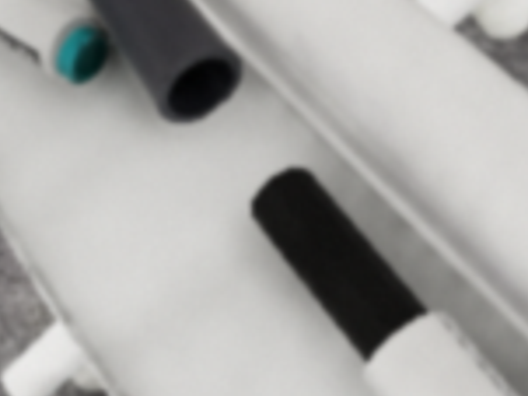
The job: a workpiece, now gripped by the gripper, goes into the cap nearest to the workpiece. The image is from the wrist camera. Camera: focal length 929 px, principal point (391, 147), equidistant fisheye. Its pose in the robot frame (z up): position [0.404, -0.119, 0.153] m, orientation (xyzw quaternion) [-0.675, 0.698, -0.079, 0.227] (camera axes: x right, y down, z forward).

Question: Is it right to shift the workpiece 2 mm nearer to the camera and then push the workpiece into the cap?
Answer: Yes. It's already straight, so go ahead.

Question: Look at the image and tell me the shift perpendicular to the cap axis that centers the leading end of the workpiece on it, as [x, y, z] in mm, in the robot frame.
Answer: [0.0, 0.1, 1.7]

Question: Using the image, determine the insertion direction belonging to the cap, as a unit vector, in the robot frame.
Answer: [0.79, 0.61, 0.00]

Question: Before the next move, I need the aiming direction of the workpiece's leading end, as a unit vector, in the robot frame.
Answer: [0.78, 0.63, 0.00]
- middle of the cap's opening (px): (200, 86)
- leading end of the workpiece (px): (280, 193)
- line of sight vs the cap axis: 52.5°
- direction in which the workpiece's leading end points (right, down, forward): [-0.60, -0.65, 0.46]
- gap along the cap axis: 30 mm
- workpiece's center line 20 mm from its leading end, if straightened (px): (339, 271)
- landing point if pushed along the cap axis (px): (203, 89)
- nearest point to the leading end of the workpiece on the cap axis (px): (277, 190)
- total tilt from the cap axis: 1.5°
